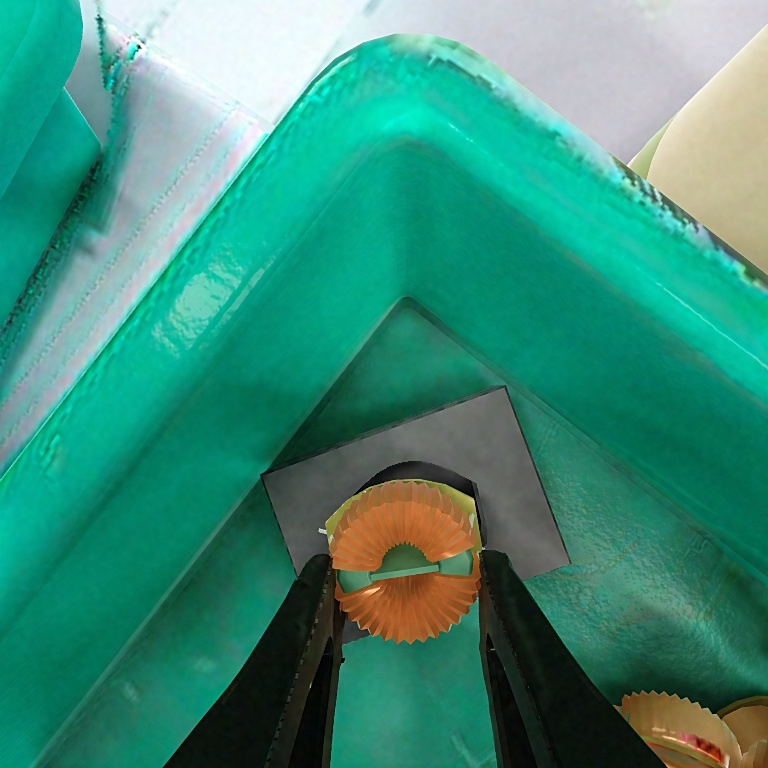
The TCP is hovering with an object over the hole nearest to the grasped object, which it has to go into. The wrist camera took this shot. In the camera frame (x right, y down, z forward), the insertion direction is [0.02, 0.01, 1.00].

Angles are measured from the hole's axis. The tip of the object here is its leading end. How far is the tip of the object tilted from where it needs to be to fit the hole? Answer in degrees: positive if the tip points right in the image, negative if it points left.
+2°
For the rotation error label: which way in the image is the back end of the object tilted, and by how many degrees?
Left, 2°
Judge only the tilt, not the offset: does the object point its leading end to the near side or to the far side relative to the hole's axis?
near side
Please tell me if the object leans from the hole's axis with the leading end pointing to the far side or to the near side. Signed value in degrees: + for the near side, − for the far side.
5
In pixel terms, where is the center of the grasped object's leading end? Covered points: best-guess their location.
(403, 541)
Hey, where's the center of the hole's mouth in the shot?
(415, 524)
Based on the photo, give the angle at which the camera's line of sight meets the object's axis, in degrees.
22 deg
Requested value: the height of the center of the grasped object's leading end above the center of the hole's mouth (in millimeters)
13 mm
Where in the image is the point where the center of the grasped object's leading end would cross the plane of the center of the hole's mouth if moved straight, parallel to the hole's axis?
(402, 525)
